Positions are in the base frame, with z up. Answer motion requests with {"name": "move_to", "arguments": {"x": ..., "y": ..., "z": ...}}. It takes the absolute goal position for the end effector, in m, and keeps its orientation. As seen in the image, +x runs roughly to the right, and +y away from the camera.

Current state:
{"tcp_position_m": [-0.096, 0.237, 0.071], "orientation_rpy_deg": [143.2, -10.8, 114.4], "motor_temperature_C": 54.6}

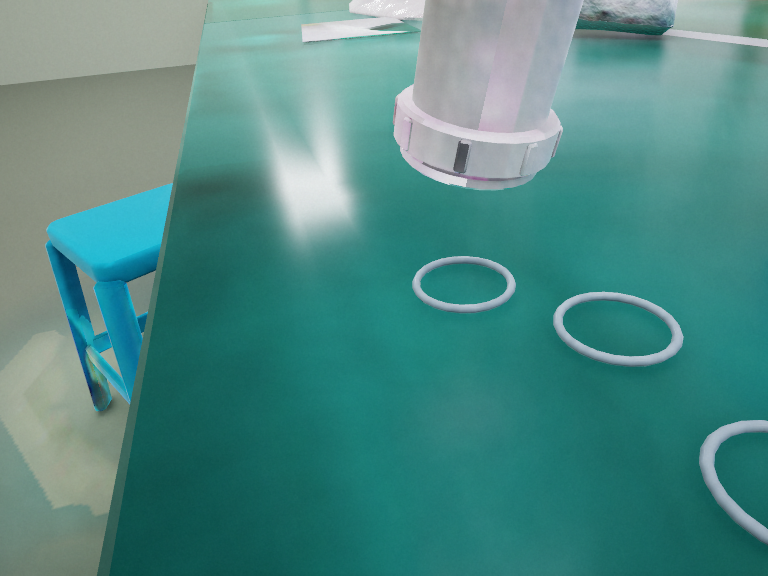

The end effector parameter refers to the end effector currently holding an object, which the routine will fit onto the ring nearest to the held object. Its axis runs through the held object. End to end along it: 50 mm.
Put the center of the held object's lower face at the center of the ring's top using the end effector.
{"name": "move_to", "arguments": {"x": -0.096, "y": 0.244, "z": 0.040}}
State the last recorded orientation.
[143.2, -10.8, 114.4]
